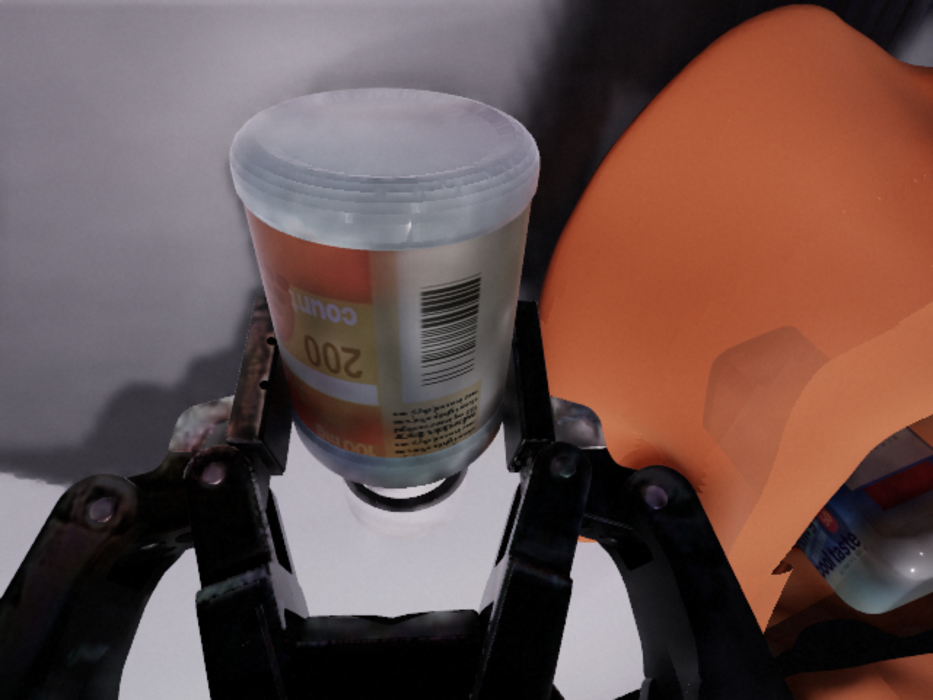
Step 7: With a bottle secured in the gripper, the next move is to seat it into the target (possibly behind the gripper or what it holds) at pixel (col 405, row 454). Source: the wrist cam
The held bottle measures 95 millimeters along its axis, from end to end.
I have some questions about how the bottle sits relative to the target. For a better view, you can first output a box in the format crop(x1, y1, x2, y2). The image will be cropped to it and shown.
crop(170, 30, 720, 580)
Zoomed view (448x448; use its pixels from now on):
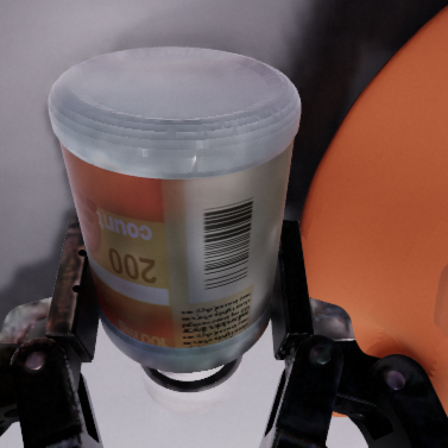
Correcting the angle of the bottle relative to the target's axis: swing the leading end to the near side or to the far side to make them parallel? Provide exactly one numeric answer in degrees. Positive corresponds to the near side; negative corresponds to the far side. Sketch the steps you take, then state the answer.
If it were straight, the bottle would be seen about 37° from end-on
It's seen about 38° from end-on
Its back end leans 38 - 37 = 1° to the far side, so its leading end points to the near side
Answer: -1
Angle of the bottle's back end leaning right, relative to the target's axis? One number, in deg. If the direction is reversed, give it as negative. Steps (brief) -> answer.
Leading end at (190, 344)
50 mm back along its center line: (185, 236)
If it were straight, that would be at (186, 238)
The difference has a component of 1.6 px left
At about 3.49 px/mm, that's 1.6 / 3.49 = 0.5 mm
Its back end leans asin(0.5 / 50) = 1° that way, so its leading end points right
Answer: -1
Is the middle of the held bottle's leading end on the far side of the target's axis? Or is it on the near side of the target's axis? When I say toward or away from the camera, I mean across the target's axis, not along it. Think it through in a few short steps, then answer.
Leading end at (190, 344), target at (191, 345)
Gap along the axis ≈ 3.6 mm
Pushed straight in, it lands at (190, 350)
Its miss has a component of 4.7 px to the near side
Scale that way ≈ 2.2 px/mm
Offset = 4.7 / 2.2 = 2.1 mm
Answer: near side
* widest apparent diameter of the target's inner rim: 96 px
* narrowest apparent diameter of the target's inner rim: 78 px
